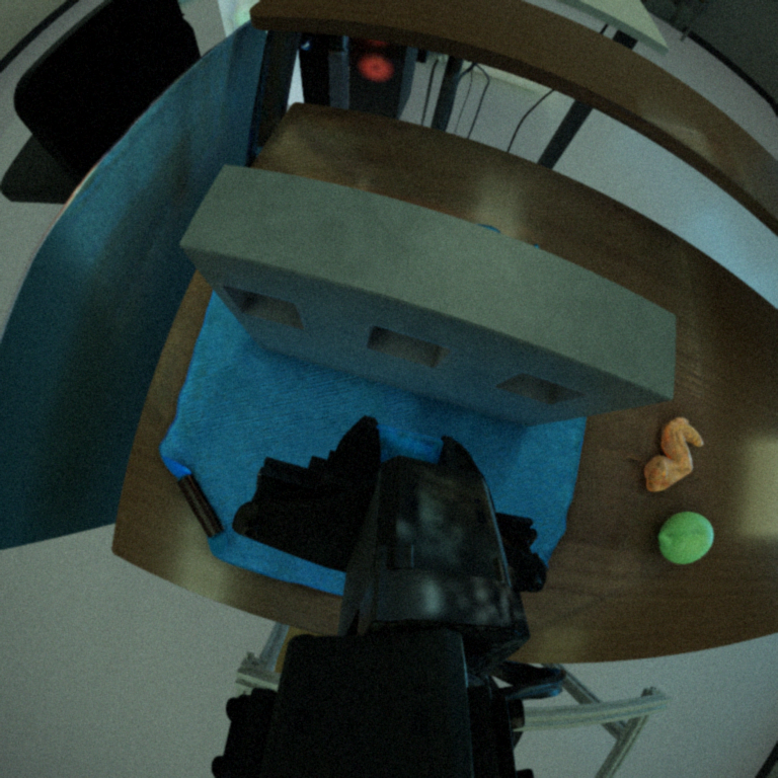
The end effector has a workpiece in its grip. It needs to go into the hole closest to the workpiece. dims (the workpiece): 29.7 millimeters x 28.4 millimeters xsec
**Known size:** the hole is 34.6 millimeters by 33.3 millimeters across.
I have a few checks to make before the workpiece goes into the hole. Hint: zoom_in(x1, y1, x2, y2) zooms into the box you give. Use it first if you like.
zoom_in(330, 250, 530, 450)
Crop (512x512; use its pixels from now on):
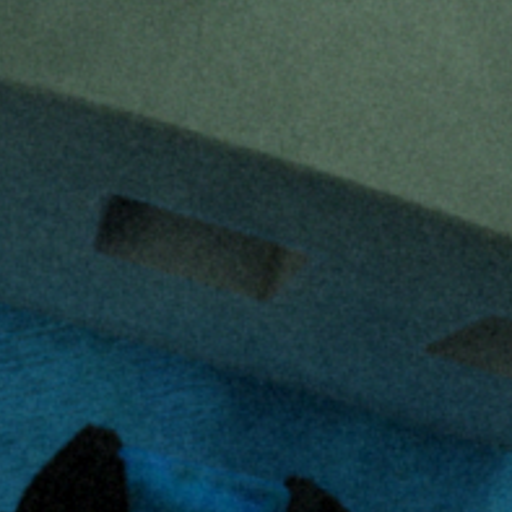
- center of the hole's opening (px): [193, 252]
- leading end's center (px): [193, 461]
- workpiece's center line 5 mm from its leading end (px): [185, 490]
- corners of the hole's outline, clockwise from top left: [103, 190], [314, 254], [265, 303], [93, 251]
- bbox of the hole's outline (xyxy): [93, 190, 314, 303]
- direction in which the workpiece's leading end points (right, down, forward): [0.26, -0.96, 0.08]
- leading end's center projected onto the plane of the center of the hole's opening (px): [243, 276]
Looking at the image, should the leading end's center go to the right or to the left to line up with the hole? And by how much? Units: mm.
9 mm left
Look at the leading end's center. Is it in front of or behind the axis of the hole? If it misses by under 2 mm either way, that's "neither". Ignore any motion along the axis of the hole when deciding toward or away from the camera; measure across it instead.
behind
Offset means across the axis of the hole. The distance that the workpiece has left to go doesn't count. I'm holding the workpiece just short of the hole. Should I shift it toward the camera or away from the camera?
I should shift it toward the camera.
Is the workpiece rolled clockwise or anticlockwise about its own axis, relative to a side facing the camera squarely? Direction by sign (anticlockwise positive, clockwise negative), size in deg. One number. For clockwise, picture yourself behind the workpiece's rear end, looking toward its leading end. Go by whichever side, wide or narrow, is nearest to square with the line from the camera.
-10
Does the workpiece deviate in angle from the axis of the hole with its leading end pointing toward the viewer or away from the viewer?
toward
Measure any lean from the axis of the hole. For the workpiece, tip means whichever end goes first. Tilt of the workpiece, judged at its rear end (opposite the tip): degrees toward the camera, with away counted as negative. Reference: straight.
-6°
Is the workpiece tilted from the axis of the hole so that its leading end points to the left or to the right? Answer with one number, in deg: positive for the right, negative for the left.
-1
